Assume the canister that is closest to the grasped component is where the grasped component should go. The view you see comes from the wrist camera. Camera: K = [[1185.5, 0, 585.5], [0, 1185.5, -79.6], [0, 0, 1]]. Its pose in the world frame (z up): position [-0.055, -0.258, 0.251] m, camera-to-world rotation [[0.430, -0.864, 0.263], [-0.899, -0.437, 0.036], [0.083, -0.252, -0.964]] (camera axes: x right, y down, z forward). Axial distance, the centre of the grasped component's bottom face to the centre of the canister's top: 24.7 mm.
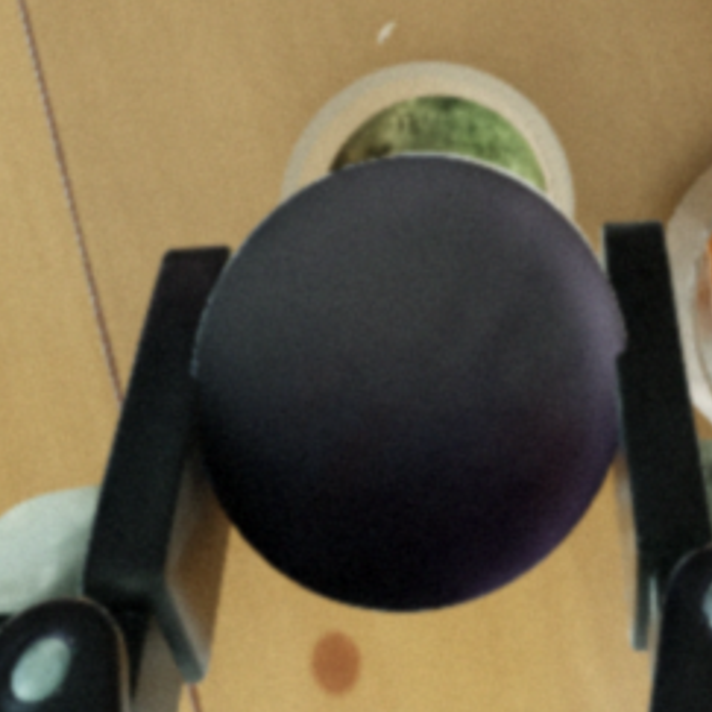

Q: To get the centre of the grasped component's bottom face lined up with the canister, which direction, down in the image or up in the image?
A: up
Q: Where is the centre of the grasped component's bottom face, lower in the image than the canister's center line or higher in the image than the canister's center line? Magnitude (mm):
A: lower, 16.7 mm
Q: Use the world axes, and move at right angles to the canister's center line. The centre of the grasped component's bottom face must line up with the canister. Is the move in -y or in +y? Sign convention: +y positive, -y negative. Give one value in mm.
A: 8.4
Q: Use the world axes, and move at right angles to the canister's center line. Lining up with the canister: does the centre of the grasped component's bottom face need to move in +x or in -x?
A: +x
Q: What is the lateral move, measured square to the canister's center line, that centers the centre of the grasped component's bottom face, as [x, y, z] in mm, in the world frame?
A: [14.5, 8.4, 0.0]
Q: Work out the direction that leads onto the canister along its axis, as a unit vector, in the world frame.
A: [0.00, 0.00, -1.00]
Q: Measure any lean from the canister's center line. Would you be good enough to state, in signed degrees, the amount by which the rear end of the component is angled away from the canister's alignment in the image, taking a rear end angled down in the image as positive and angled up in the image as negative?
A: +4.2°
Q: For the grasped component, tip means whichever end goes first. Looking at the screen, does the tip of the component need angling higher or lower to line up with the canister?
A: Lower
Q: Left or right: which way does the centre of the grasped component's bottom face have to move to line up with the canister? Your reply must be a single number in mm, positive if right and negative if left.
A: -1.3
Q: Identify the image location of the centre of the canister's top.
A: (425, 204)
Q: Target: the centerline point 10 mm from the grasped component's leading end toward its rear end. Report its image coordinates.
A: (413, 373)
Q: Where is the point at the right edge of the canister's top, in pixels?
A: (569, 205)
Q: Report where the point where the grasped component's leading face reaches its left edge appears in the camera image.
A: (219, 356)
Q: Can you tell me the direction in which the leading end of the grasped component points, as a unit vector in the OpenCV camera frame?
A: [-0.05, 0.18, 0.98]
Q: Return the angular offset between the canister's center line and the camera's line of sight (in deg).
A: 3.0 deg
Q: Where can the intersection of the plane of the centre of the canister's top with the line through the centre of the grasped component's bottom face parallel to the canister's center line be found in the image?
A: (431, 336)
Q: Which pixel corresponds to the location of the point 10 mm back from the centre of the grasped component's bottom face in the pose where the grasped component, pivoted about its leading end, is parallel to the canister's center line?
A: (416, 365)
